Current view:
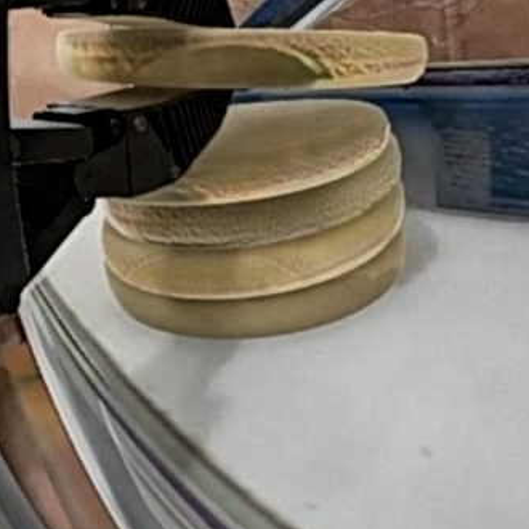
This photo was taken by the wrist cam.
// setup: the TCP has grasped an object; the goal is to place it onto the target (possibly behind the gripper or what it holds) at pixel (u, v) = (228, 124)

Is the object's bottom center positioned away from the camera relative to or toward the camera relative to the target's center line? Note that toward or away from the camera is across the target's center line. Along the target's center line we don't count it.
Toward
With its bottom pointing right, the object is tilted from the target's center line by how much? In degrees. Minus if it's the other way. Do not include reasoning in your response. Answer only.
-7.0
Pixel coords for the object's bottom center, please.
(236, 74)
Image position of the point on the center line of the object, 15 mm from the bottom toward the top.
(237, 37)
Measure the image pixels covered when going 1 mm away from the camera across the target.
0.3
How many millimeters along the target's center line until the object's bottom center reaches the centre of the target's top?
24.6 mm
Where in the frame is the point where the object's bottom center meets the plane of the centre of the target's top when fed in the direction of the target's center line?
(244, 133)
